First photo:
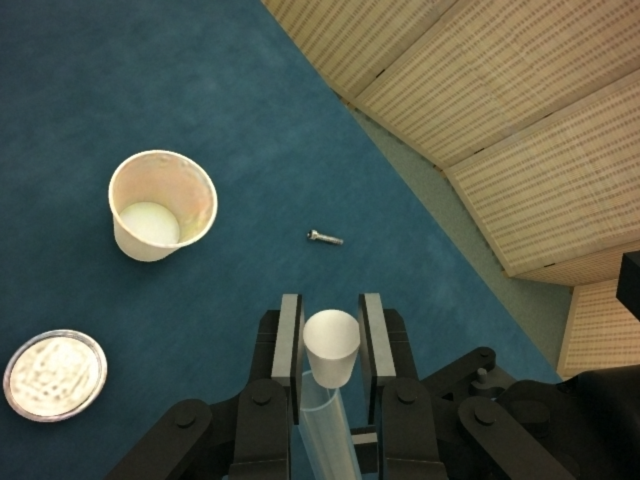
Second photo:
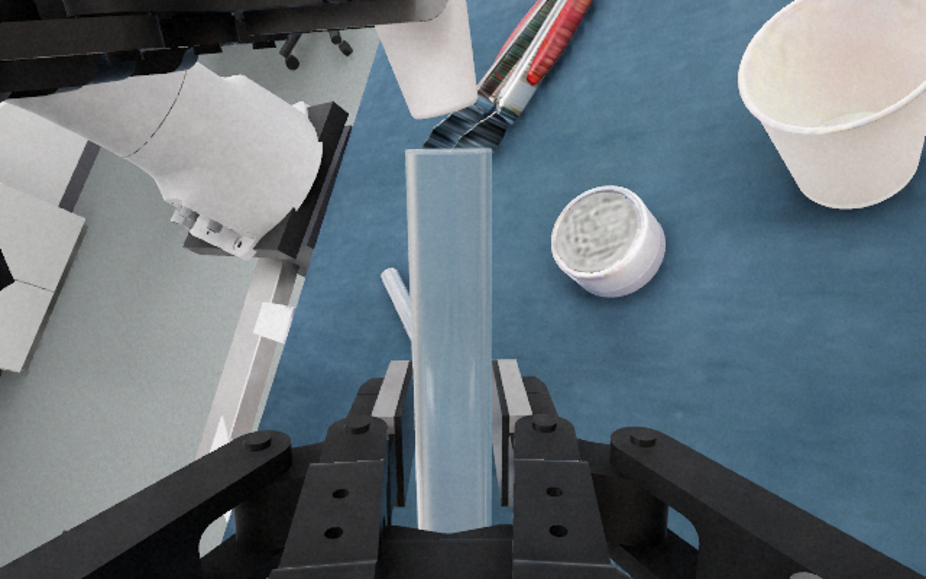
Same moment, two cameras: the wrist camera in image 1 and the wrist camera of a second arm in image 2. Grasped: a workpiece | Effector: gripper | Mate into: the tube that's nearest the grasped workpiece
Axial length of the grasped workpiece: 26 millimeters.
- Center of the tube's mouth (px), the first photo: (312, 388)
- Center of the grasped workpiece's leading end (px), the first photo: (331, 371)
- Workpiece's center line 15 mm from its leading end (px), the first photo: (331, 350)
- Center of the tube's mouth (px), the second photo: (448, 148)
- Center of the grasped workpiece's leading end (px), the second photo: (445, 109)
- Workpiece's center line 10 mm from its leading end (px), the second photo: (433, 63)
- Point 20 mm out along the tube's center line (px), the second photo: (447, 60)
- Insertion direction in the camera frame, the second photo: [0.01, 0.97, 0.24]
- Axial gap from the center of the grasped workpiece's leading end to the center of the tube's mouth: 8.5 mm
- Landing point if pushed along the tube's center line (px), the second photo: (446, 148)
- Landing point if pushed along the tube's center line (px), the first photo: (335, 386)
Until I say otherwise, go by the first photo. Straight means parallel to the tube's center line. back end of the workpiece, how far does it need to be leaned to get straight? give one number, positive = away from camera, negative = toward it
+16.3°
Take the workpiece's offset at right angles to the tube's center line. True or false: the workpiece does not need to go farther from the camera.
False
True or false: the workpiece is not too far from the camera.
True
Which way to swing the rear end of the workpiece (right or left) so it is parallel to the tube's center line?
Left
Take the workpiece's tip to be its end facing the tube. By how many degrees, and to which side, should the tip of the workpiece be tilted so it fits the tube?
7.2° to the right
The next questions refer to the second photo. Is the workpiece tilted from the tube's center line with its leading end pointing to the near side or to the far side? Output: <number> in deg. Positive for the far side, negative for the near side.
10.6
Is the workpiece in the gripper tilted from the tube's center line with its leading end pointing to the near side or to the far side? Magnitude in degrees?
10.6° to the far side
